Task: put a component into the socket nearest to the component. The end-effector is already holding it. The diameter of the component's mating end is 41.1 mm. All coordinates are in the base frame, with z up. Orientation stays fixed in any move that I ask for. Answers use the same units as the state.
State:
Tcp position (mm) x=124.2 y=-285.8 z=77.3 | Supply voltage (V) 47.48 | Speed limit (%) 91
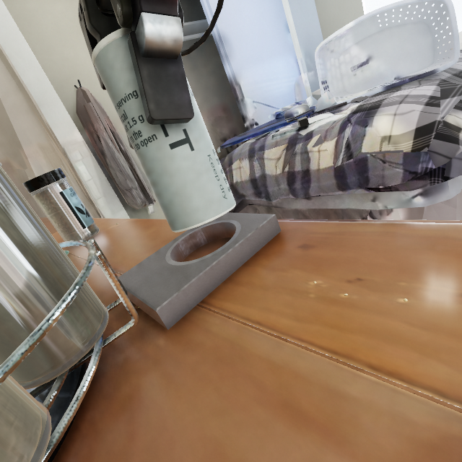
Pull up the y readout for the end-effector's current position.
-285.8 mm
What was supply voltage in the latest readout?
47.48 V
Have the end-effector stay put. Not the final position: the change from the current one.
x=0.0 y=0.0 z=0.0
